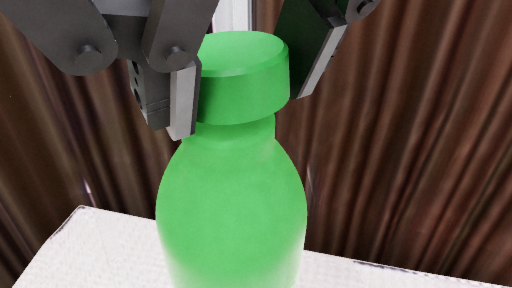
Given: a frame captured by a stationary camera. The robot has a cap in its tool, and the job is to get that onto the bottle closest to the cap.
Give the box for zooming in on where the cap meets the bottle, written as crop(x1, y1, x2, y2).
crop(160, 0, 340, 180)
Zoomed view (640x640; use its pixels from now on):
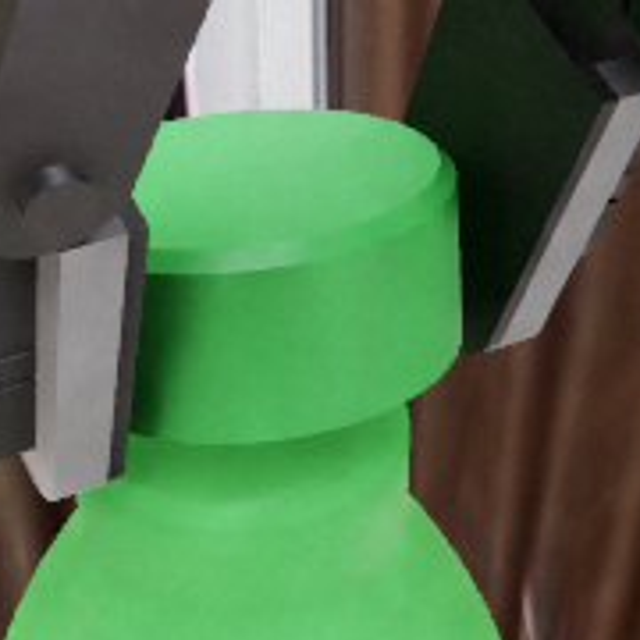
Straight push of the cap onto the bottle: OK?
No. Tilt the cap's tail end 4° right and 9° towards the camera, pivoting on its leading end. Move the cap 2.2 mm left and 4.0 mm towards the camera. Then push it straight on.
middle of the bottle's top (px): (239, 403)
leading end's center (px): (259, 341)
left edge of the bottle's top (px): (68, 409)
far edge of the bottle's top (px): (236, 310)
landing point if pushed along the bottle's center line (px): (260, 378)
